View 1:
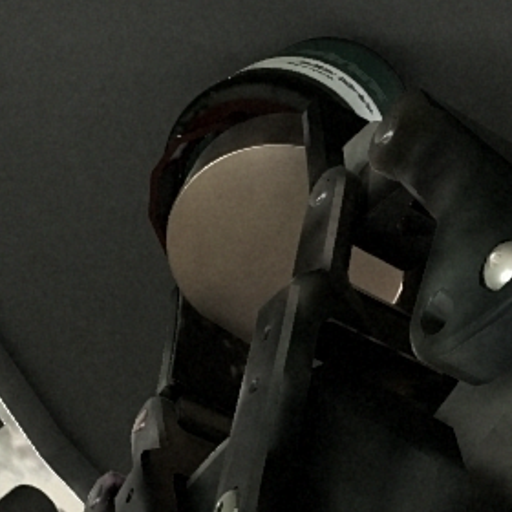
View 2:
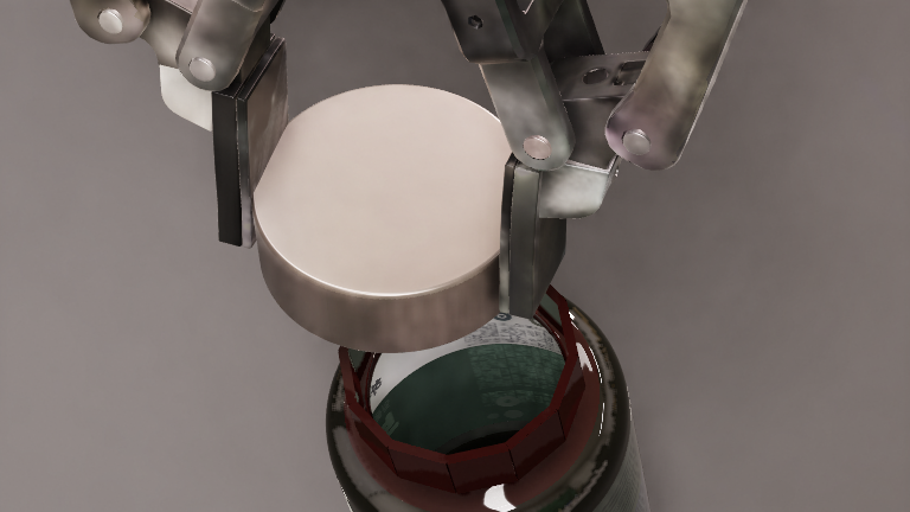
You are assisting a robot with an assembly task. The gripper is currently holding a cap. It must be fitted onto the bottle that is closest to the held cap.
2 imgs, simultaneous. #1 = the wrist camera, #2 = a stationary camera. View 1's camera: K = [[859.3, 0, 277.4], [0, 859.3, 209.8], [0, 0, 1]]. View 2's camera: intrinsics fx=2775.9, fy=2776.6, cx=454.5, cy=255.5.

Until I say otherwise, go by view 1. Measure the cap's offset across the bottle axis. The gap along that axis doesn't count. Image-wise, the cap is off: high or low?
High
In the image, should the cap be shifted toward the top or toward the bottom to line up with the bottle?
Toward the bottom
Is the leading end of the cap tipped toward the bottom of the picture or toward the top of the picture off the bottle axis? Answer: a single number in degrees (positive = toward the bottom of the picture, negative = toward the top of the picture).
-9
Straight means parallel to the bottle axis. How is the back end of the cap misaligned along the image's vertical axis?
Tilted down
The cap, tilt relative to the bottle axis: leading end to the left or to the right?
Left
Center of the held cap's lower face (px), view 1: [294, 217]
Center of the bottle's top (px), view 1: [231, 213]
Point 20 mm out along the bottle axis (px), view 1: [203, 239]
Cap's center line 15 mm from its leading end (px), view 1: [286, 248]
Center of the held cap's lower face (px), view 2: [395, 245]
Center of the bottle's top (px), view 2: [457, 352]
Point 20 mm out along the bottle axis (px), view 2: [443, 306]
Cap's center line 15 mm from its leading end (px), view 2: [392, 196]
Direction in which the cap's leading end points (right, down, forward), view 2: [0.03, 0.63, 0.77]
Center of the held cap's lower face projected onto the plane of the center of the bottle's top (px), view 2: [405, 274]
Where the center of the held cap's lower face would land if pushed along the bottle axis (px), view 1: [307, 202]
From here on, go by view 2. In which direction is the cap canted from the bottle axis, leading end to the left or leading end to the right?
Left
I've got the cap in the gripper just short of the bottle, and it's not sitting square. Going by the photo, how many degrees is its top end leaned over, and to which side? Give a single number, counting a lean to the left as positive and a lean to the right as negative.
-9°
